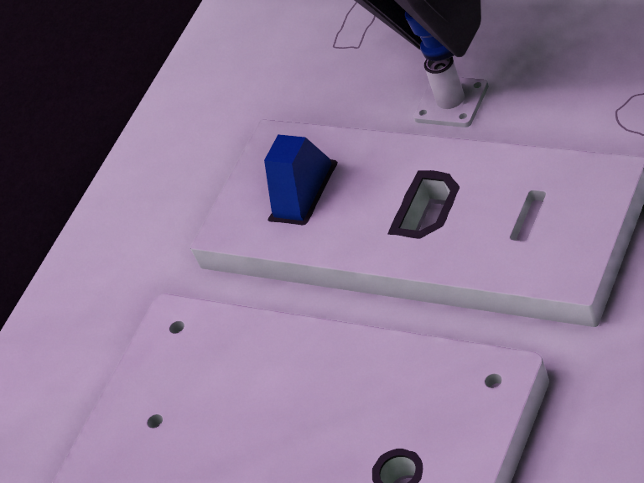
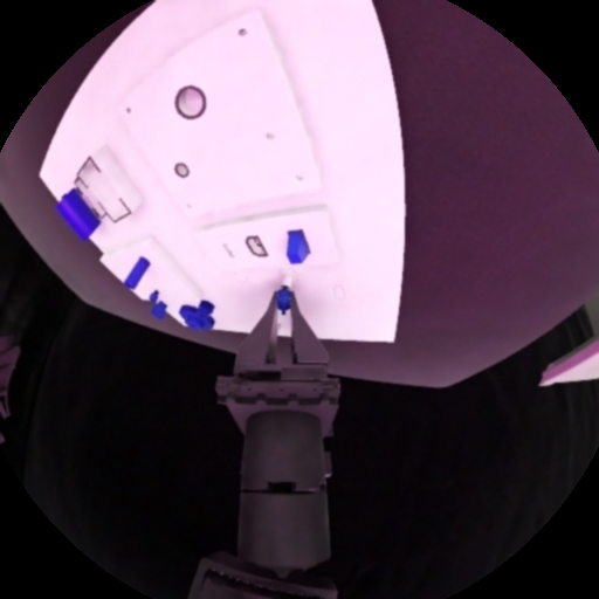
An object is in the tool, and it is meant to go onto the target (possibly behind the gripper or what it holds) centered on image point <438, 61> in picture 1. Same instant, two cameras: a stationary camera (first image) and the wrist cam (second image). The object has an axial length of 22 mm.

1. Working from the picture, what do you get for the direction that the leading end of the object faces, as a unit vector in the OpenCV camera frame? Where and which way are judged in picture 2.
[-0.01, -0.84, 0.54]
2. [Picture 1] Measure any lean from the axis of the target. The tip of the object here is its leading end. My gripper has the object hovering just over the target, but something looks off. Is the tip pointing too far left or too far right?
Too far right.
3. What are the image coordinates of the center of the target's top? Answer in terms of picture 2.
x=285, y=288
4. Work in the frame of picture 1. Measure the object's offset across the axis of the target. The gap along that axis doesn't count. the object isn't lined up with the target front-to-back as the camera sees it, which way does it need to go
forward, toward the camera
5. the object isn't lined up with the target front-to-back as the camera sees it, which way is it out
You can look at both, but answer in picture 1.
back, away from the camera
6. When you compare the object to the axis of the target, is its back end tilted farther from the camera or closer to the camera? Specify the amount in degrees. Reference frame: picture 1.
farther, 9.5 degrees
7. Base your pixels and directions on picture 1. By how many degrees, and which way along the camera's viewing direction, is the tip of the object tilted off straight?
9.5° toward the camera
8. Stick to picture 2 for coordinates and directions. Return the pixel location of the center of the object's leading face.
x=284, y=293
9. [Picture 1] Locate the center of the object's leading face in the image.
x=446, y=46
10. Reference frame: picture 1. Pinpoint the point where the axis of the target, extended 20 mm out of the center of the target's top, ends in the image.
x=420, y=8
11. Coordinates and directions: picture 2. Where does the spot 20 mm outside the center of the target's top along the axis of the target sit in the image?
x=279, y=307
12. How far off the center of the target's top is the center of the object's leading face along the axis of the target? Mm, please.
3 mm
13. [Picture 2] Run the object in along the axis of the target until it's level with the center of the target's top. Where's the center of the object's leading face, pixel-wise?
x=284, y=290
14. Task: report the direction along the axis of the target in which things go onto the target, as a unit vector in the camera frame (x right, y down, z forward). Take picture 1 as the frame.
[0.28, 0.64, 0.71]
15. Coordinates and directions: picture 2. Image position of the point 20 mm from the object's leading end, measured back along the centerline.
x=283, y=312
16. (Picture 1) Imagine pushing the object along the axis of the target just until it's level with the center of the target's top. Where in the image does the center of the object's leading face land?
x=448, y=52
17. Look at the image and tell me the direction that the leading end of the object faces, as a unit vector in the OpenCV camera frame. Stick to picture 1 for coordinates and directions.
[0.44, 0.70, 0.57]
